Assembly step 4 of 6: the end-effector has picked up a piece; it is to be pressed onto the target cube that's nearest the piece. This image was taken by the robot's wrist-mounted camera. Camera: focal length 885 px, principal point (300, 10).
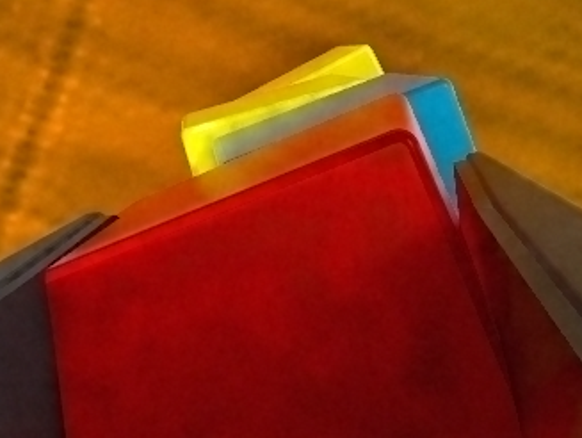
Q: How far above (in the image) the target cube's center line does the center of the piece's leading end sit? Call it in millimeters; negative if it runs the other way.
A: -1.5
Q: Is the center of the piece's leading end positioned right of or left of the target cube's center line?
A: left
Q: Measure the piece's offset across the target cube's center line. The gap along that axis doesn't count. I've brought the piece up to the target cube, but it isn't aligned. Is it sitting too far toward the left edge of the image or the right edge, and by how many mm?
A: The left edge, 8.9 mm
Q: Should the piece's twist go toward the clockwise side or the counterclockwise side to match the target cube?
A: clockwise
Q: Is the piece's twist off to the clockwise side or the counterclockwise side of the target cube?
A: counterclockwise
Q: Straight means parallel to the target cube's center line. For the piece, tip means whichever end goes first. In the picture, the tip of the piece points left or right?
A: right
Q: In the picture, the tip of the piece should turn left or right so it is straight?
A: left
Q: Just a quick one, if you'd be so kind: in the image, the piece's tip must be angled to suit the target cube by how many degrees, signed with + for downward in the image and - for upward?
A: +3°
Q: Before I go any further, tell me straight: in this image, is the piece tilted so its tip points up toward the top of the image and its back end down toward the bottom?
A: Yes
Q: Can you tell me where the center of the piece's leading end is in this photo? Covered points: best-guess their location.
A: (320, 286)
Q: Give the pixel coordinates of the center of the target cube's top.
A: (378, 238)
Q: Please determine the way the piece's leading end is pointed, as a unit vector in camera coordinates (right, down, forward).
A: [0.09, 0.00, 1.00]
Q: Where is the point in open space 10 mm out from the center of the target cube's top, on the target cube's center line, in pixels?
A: (400, 258)
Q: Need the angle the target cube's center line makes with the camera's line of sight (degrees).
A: 17
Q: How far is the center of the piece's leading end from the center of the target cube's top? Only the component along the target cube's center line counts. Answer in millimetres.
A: 13.7 mm
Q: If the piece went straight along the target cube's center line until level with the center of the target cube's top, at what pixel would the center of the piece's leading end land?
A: (301, 254)
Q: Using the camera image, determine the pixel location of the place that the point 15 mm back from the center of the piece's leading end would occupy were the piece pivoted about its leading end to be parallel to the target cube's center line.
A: (349, 335)
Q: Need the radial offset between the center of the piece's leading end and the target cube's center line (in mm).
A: 9.0
